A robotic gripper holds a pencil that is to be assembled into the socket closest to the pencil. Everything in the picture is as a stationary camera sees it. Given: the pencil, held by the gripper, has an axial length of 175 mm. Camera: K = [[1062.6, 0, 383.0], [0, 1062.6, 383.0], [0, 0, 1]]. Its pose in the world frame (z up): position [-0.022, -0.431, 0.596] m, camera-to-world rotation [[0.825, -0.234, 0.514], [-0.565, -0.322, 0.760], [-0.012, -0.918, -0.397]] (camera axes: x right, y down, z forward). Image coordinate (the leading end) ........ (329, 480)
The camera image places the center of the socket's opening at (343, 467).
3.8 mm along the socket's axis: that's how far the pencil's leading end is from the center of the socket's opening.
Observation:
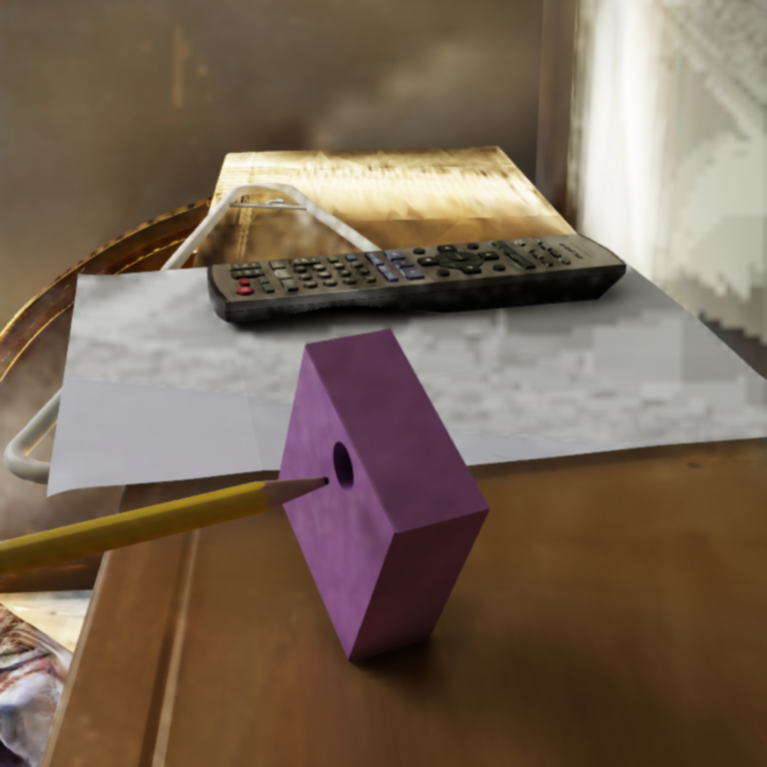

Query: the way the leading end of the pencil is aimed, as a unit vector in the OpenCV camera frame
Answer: [0.91, -0.19, 0.37]

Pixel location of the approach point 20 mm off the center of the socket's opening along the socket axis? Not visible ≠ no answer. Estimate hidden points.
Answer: (262, 485)

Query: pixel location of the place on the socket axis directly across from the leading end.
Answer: (328, 470)

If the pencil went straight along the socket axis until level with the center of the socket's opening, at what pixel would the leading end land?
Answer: (343, 476)

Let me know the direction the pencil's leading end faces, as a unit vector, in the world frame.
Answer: [0.99, -0.17, 0.02]

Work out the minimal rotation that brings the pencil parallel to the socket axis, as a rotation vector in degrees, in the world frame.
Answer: [0, 1, 1]

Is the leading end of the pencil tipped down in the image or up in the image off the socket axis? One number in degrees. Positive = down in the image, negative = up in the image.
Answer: 0

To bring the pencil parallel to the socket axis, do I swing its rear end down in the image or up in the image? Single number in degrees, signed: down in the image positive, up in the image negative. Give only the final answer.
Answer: 0

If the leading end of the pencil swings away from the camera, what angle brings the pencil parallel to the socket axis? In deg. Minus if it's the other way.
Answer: +1

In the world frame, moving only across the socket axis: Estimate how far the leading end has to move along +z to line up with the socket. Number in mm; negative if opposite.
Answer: +2
